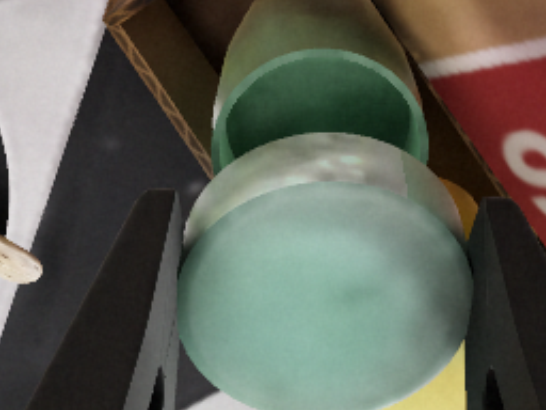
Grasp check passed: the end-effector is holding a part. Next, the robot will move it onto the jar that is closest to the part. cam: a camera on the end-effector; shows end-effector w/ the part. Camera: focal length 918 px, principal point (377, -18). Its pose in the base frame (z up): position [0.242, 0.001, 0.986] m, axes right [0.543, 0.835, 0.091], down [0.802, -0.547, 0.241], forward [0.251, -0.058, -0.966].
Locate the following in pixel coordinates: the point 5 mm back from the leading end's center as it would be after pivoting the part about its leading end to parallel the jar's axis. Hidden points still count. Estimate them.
(326, 277)
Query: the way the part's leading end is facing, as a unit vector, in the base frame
[-0.10, 0.09, -0.99]
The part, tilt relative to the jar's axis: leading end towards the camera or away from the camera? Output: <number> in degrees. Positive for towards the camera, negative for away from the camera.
8
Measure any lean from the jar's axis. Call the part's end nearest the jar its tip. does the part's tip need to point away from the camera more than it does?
yes
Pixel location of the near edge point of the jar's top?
(313, 48)
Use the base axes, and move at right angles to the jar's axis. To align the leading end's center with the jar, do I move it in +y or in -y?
+y
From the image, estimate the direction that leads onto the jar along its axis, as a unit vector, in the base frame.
[0.00, 0.00, -1.00]
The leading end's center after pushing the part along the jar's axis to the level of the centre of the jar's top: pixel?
(322, 214)
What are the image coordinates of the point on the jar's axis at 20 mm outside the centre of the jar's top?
(327, 240)
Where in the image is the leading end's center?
(324, 252)
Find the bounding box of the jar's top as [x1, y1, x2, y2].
[210, 48, 428, 250]
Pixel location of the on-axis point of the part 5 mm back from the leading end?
(325, 283)
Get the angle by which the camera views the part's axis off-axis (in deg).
38
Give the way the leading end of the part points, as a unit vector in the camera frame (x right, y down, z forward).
[-0.07, -0.37, 0.93]
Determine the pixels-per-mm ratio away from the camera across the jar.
8.0
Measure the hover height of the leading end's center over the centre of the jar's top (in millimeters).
8.4
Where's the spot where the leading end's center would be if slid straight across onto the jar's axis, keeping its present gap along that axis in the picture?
(323, 185)
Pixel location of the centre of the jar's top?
(321, 152)
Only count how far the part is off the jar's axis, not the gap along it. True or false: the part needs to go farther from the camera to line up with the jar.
False
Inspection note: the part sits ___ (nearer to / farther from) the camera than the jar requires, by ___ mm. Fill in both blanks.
Farther from, 8.0 mm
